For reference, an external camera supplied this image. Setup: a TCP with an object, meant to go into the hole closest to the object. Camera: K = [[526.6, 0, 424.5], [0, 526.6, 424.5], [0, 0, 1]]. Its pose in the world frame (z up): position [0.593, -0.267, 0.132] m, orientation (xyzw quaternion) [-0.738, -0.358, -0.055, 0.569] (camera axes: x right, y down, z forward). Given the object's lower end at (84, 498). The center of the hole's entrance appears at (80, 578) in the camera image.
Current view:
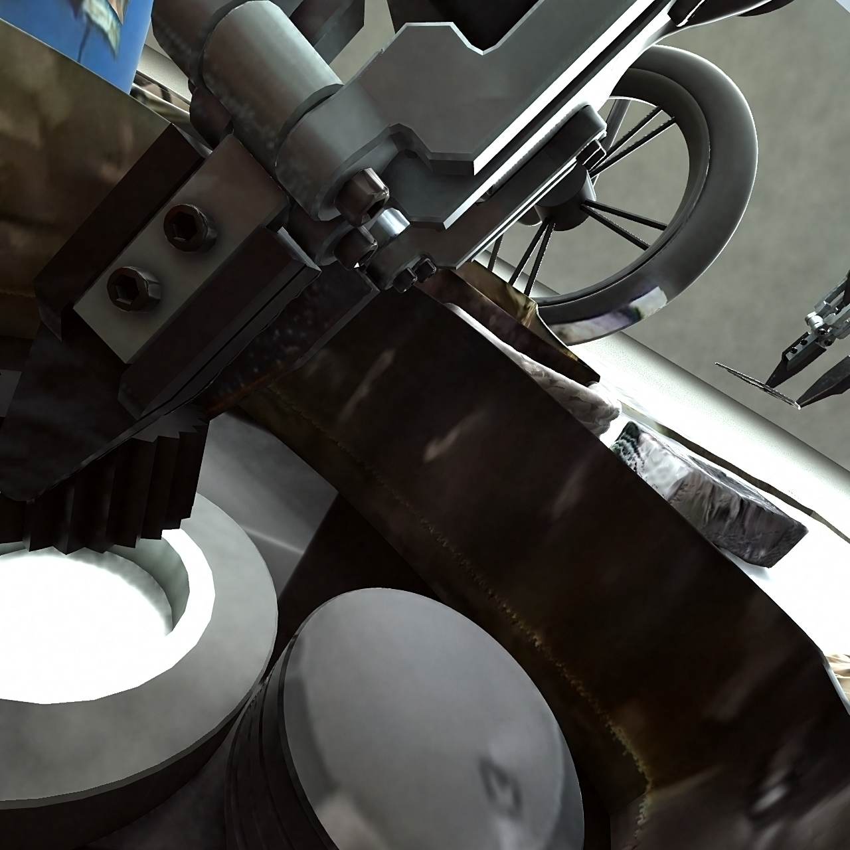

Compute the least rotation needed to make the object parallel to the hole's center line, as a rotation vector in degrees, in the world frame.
[0, 15, 0]

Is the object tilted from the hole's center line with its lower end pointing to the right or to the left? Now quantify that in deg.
Right, 9.4 deg

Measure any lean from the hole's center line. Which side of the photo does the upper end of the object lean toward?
The left.

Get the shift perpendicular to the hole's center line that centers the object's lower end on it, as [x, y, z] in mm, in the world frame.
[5.4, 0.8, 0.0]

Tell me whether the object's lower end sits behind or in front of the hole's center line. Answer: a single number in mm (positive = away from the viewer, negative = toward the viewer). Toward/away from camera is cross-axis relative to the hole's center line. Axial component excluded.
3.7

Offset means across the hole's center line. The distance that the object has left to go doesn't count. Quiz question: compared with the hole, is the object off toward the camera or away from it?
Away from it

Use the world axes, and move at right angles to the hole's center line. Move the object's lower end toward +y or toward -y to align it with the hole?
+y

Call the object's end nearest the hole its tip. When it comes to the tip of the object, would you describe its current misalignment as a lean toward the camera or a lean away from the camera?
Toward

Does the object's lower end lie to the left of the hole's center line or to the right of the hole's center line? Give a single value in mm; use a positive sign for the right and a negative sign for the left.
-4.1

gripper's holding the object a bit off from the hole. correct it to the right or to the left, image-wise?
to the right
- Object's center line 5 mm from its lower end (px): (88, 475)
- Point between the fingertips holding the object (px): (90, 457)
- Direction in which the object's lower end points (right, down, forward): [-0.28, 0.92, 0.25]
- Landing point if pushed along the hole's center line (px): (62, 562)
